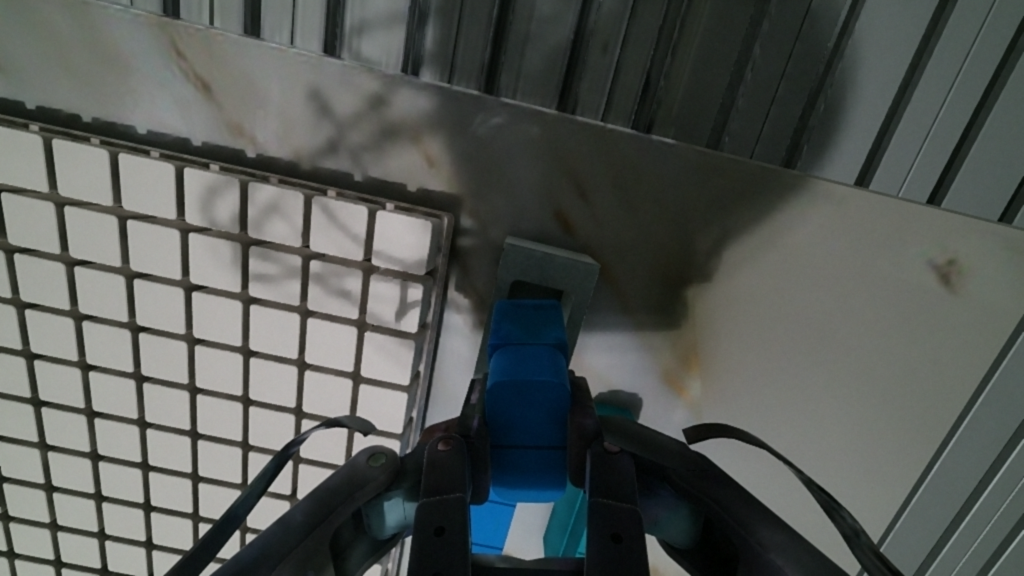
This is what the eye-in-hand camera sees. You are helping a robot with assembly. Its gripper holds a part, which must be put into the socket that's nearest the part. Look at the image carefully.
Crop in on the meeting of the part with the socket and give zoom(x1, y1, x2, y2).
zoom(400, 210, 640, 450)
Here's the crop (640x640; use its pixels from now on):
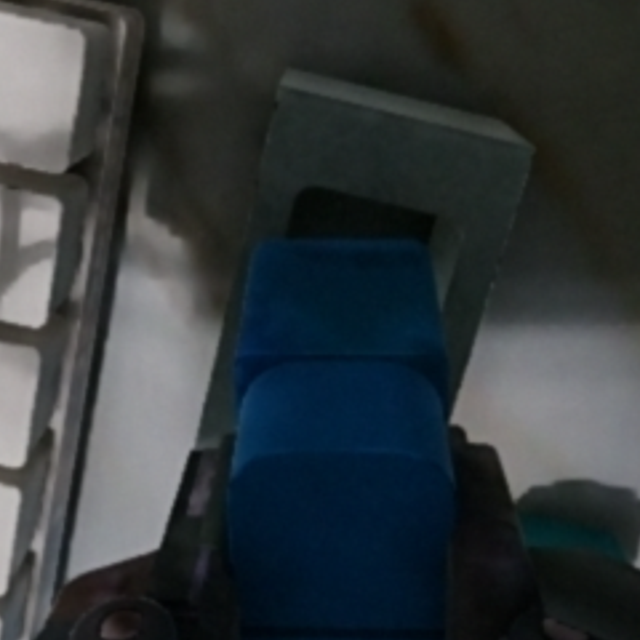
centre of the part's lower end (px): (341, 389)
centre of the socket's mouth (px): (341, 354)
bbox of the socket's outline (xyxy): [225, 181, 468, 511]
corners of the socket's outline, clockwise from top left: (298, 181), (468, 222), (381, 511), (225, 475)
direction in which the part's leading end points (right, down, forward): [0.04, -0.39, 0.92]
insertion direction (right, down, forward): [0.03, -0.24, 0.97]
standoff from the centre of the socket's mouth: 11 mm
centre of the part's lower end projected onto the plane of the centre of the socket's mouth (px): (340, 366)
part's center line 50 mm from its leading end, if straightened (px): (347, 548)
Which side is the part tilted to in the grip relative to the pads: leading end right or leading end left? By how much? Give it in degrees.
left, 0.2 degrees
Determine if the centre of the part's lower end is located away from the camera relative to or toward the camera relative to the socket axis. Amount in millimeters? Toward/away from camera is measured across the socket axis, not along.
away, 3 mm
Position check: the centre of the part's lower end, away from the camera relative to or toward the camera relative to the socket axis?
away
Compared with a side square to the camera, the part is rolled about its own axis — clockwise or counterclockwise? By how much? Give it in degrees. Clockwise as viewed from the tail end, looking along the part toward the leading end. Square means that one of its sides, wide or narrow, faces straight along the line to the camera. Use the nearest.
counterclockwise, 0.1 degrees
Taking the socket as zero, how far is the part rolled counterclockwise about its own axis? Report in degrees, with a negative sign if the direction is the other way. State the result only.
14.7
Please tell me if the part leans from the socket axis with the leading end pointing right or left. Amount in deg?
right, 1.1 degrees
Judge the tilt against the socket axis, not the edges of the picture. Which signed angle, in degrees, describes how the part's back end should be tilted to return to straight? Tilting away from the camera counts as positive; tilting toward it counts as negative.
-9.1°
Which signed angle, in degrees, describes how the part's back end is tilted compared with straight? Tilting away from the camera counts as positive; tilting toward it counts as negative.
+9.1°
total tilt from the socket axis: 9.1 degrees
